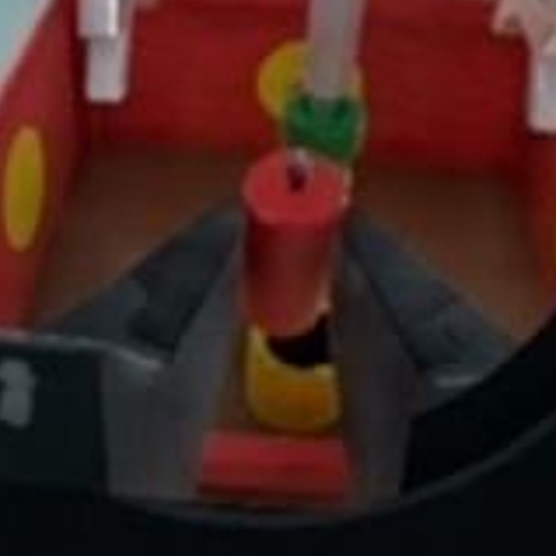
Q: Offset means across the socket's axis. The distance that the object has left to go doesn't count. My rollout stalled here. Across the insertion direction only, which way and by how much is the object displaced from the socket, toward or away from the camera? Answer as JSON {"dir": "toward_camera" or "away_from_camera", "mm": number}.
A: {"dir": "toward_camera", "mm": 4.1}
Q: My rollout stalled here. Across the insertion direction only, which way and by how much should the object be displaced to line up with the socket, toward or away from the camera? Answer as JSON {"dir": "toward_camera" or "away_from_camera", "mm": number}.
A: {"dir": "away_from_camera", "mm": 4.1}
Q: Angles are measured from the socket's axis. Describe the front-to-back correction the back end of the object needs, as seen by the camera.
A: Leaning away from the camera
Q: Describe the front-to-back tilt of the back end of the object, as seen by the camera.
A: Leaning toward the camera
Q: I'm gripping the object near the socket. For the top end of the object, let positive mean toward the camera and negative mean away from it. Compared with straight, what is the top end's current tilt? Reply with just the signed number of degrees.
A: 10.0
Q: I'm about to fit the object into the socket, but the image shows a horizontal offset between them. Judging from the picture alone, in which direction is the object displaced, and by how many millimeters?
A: Left, 5.1 mm.
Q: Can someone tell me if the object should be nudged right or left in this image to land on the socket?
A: It should be nudged right.
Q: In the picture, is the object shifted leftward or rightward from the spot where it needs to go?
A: It's shifted leftward.
